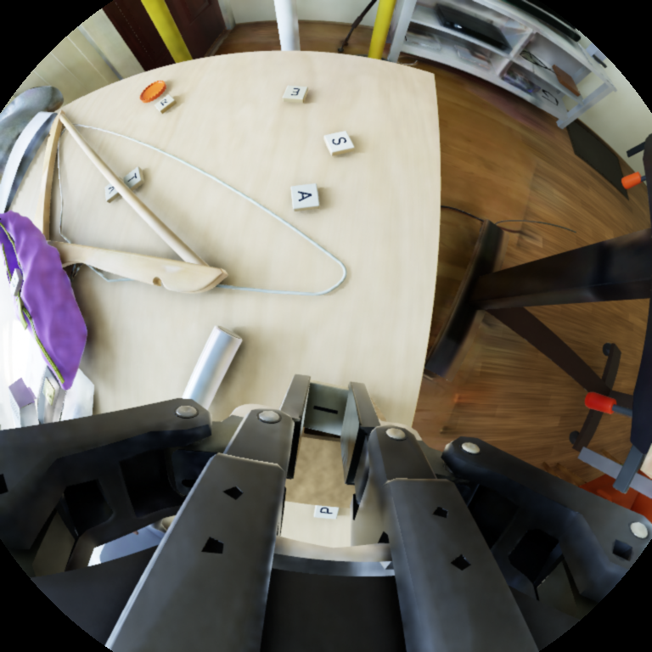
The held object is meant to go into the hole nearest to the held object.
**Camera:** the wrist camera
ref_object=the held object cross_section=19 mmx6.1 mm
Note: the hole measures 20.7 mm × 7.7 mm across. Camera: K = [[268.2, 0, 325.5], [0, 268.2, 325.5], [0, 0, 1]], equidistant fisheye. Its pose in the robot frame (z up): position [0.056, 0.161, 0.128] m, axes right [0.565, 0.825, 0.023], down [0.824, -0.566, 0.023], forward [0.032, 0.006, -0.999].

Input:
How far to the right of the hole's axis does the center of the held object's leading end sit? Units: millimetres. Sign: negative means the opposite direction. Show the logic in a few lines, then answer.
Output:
Leading end at x=323, y=429, hole at x=328, y=433
Gap along the axis ≈ 2.5 mm
Pushed straight in, it lands at x=322, y=434
Its miss has a component of 5.8 px left
Scale that way ≈ 2.44 px/mm
Offset = 5.8 / 2.44 = 2.4 mm
Answer: -2.4

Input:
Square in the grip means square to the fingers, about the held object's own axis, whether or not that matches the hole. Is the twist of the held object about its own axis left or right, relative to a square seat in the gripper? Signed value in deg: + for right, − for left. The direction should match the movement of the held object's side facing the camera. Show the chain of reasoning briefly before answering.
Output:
Across its leading end, its midline runs from x=301, y=424 to x=346, y=434
Square in the fingers, that would run from x=300, y=425 to x=346, y=432
So it's rolled about 14° left
Answer: -14

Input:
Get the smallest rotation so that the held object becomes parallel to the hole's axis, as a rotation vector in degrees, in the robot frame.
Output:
[1, 1, 0]

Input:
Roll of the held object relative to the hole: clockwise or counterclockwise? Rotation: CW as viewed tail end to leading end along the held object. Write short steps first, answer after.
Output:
Across its leading end, its midline runs from x=301, y=424 to x=346, y=434
Matched to the hole, that would run from x=300, y=426 to x=346, y=432
So it's rolled about 15° clockwise
Answer: Clockwise

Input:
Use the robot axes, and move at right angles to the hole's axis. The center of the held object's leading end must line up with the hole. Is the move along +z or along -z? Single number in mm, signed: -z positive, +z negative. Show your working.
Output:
Move right ≈ 2.4 mm, along [0.69, 0.72, 0.09]
Move to the far side ≈ 2.9 mm, along [0.06, 0.07, -1.00]
z: 2.4 × 0.09 + 2.9 × -1.0 = -2.7 mm
Answer: 2.7

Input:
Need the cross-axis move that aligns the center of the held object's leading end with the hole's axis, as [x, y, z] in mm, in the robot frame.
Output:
[1.8, 1.9, -2.6]

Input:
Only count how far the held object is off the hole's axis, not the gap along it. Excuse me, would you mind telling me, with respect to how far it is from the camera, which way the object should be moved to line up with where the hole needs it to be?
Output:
Farther from the camera

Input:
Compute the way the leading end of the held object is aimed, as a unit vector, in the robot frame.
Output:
[0.72, -0.69, 0.02]
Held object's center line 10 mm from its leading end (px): x=327, y=406
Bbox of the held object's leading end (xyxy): [298, 421, 347, 437]
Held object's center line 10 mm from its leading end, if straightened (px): x=327, y=406
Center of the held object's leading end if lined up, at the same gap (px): x=329, y=427
